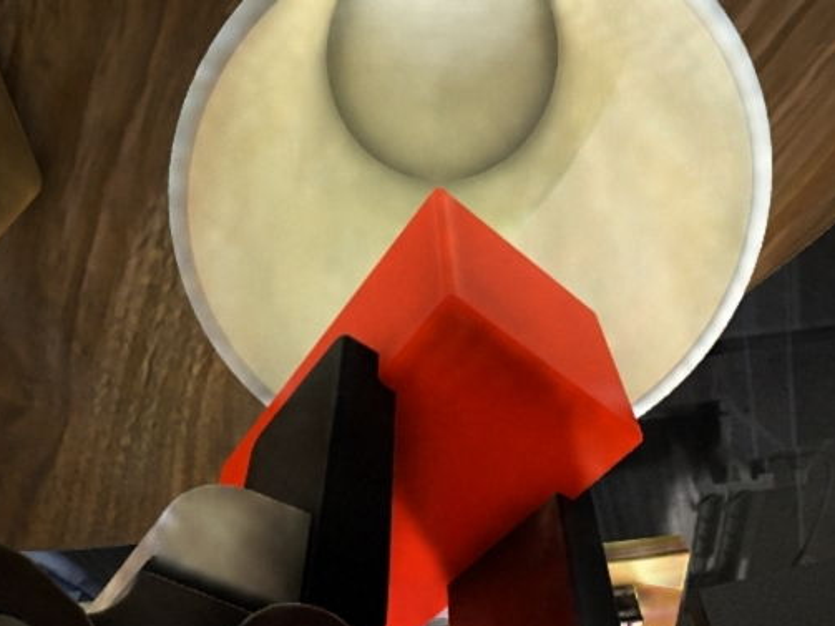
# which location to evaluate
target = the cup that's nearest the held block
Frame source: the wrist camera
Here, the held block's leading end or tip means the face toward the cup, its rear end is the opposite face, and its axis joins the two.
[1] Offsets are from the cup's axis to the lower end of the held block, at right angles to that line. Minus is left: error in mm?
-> -12.5 mm
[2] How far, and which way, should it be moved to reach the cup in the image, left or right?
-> 12.5 mm right
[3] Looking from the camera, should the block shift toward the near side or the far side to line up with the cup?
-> Near side
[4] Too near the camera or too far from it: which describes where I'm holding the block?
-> Too far from it.
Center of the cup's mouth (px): (471, 256)
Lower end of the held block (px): (397, 394)
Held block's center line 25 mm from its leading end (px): (399, 509)
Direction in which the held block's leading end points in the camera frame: [-0.04, -0.67, 0.75]
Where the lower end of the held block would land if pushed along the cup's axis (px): (397, 349)
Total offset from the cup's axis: 19.8 mm
